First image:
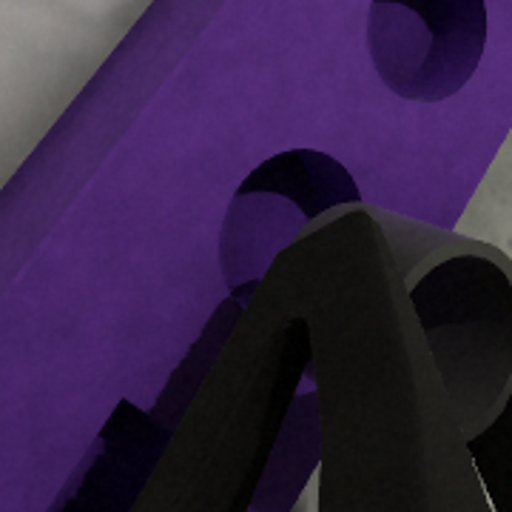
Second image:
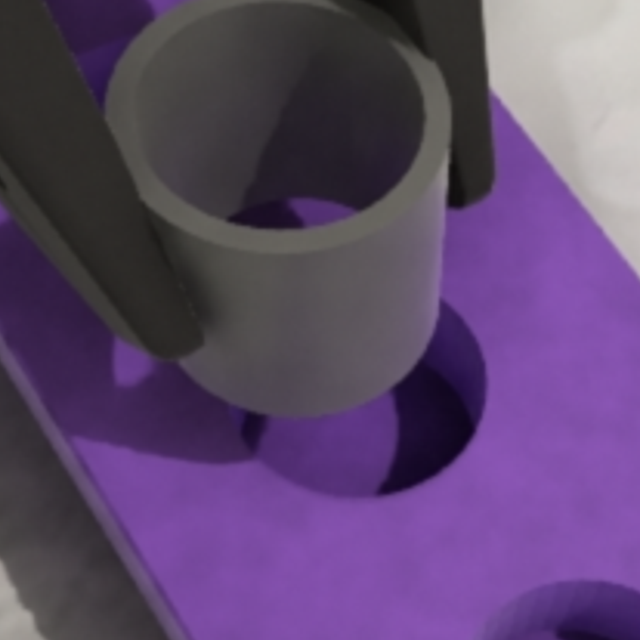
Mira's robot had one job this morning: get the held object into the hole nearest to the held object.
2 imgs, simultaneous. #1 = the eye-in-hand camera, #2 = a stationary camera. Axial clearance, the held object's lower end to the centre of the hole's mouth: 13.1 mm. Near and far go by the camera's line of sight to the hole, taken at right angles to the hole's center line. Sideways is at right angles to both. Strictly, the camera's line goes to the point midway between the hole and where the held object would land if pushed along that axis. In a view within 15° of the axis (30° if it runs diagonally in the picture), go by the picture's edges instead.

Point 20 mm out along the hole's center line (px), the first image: (372, 265)
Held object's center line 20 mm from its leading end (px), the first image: (437, 332)
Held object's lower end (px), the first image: (346, 290)
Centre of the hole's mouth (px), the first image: (294, 234)
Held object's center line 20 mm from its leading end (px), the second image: (285, 146)
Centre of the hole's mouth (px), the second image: (358, 379)
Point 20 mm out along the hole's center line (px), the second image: (357, 262)
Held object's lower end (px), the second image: (300, 294)
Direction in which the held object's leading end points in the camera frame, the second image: [-0.16, 0.43, 0.89]
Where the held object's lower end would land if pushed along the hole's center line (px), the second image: (306, 369)
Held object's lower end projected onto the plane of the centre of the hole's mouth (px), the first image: (297, 268)

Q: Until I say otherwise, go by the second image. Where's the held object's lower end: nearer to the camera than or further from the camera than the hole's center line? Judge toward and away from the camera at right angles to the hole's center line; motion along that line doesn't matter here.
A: Further
